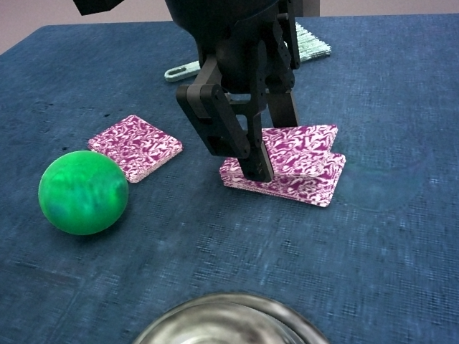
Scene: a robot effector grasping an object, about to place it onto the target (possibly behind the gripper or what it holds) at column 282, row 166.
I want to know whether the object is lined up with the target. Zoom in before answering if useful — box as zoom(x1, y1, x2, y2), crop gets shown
zoom(170, 30, 410, 270)
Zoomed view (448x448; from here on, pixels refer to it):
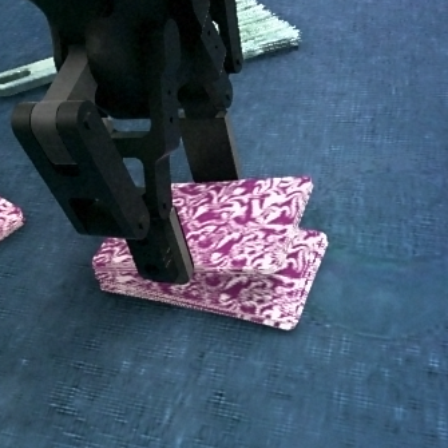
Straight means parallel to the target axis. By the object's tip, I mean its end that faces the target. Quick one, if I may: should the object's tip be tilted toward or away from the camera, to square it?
Away
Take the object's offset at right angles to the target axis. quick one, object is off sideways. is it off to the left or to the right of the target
to the left
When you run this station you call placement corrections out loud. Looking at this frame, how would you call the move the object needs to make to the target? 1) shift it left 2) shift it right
2
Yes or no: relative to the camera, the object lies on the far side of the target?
Yes
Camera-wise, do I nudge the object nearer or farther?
nearer
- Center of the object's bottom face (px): (201, 229)
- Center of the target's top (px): (209, 255)
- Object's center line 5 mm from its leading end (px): (198, 220)
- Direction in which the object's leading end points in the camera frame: [0.38, 0.73, 0.56]
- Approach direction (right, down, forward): [0.16, 0.71, 0.68]
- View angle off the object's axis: 55°
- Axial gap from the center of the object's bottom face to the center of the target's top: 11.2 mm
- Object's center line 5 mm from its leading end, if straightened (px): (201, 220)
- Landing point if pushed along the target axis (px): (203, 247)
